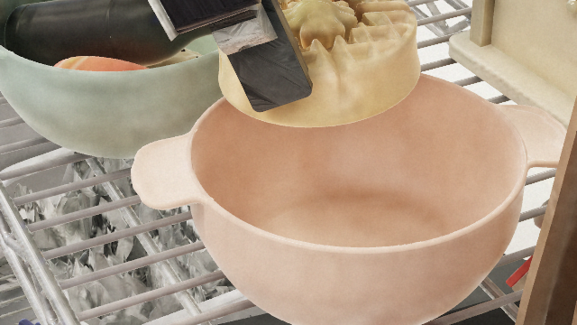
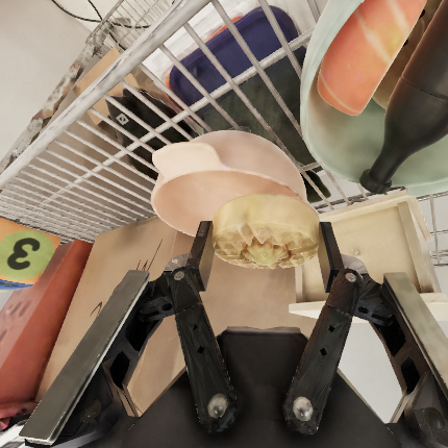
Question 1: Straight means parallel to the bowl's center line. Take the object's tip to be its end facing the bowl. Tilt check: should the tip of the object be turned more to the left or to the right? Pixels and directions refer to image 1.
left
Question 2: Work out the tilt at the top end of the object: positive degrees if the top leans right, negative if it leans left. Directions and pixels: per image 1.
-4°
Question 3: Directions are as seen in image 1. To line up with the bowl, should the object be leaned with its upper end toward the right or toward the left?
Its upper end should be leaned toward the right.
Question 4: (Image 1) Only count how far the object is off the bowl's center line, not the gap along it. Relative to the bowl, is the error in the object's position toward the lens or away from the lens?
Away from the lens
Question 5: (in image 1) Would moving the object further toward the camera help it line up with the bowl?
Yes
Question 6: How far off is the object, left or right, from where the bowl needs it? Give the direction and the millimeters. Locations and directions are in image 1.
13.2 mm left
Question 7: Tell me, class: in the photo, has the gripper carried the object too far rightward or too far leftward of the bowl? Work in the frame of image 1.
It has carried it too far leftward.
